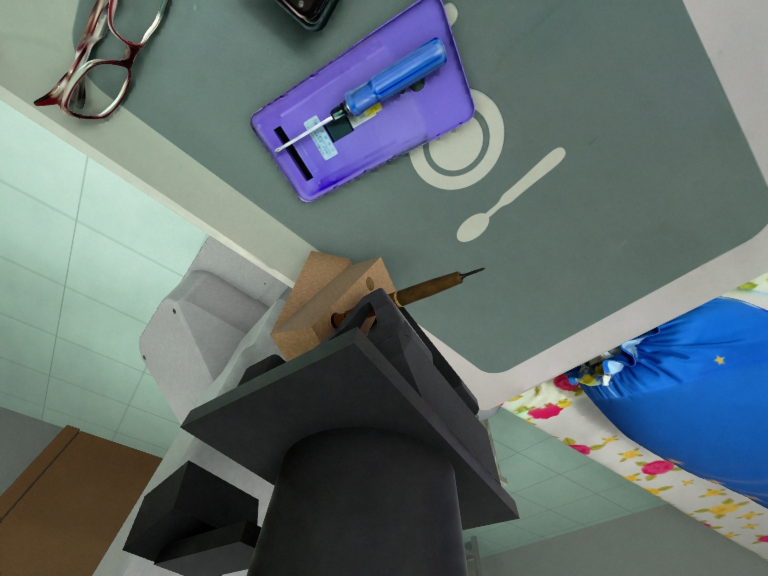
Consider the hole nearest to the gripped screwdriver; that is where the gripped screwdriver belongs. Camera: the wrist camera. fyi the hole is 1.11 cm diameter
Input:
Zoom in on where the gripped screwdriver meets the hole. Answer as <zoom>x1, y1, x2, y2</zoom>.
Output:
<zoom>260, 260, 360, 360</zoom>
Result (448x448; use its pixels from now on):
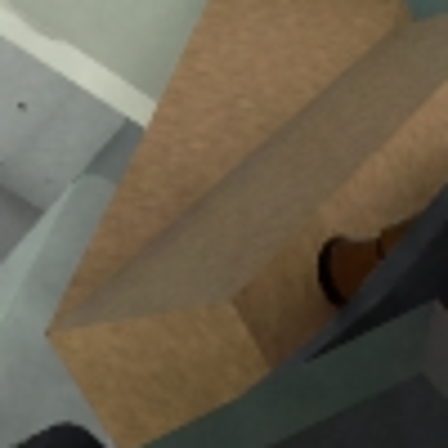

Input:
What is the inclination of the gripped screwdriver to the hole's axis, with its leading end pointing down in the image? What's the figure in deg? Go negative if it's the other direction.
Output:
7

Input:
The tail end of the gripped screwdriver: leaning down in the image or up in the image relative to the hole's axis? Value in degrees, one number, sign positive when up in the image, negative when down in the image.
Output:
7

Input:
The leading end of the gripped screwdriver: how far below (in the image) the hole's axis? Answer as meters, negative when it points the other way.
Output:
0.0002

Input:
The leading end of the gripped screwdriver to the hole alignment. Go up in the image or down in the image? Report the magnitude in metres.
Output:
0.0002 m up

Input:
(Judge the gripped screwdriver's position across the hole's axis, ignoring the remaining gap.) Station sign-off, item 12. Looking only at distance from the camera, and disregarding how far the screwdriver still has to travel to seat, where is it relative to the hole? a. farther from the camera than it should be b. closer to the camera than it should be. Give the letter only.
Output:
b

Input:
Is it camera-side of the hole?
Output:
Yes.

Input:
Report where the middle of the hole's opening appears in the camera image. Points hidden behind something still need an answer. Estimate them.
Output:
[343, 272]

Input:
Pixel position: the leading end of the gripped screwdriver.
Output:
[351, 272]

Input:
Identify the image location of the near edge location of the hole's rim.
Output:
[318, 277]

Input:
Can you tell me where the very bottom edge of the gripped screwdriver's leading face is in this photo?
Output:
[359, 304]

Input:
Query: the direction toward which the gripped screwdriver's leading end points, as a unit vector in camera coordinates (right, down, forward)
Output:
[-0.80, 0.31, 0.51]

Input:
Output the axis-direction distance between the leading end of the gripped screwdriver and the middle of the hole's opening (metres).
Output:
0.0027

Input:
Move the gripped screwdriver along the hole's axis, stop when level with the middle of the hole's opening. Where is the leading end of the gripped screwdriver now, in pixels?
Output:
[336, 275]

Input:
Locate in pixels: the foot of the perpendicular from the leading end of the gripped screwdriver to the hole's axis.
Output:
[357, 269]
